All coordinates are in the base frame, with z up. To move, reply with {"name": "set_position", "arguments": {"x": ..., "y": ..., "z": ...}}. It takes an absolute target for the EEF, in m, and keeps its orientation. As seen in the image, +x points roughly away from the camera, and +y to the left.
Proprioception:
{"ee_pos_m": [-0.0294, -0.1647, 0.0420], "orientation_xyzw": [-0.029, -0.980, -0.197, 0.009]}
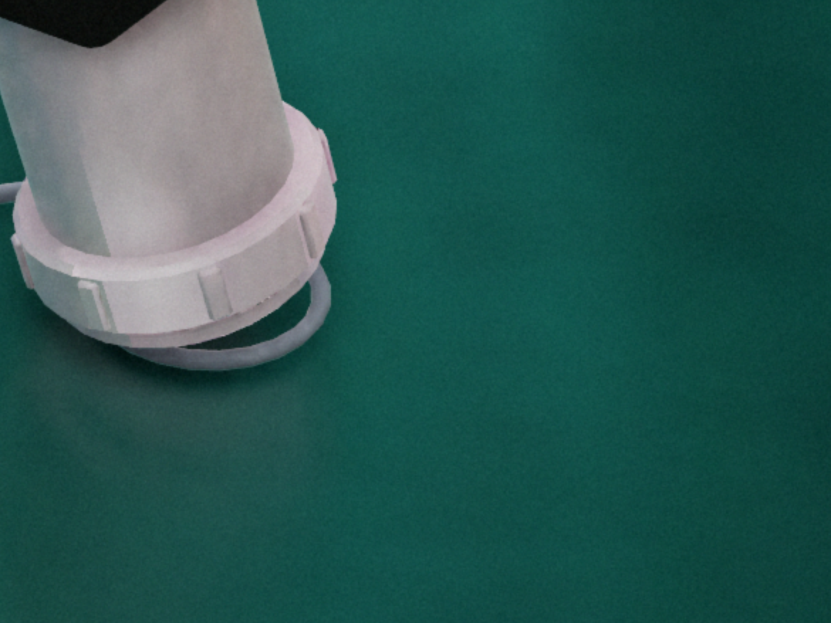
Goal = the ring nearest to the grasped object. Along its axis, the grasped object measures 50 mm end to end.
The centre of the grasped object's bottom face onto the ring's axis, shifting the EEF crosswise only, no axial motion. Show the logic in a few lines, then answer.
Now at [-0.0294, -0.1647, 0.0420]
Move by [0.0032, -0.0020, 0.0000]
x: -0.0294 + 0.0032 = -0.0262
y: -0.1647 - 0.0020 = -0.1667
z: 0.0420 + 0.0000 = 0.0420
Answer: {"name": "set_position", "arguments": {"x": -0.0262, "y": -0.1667, "z": 0.0420}}

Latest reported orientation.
[-0.029, -0.980, -0.197, 0.009]

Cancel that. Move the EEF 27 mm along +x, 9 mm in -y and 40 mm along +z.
{"name": "set_position", "arguments": {"x": -0.0024, "y": -0.1737, "z": 0.0820}}
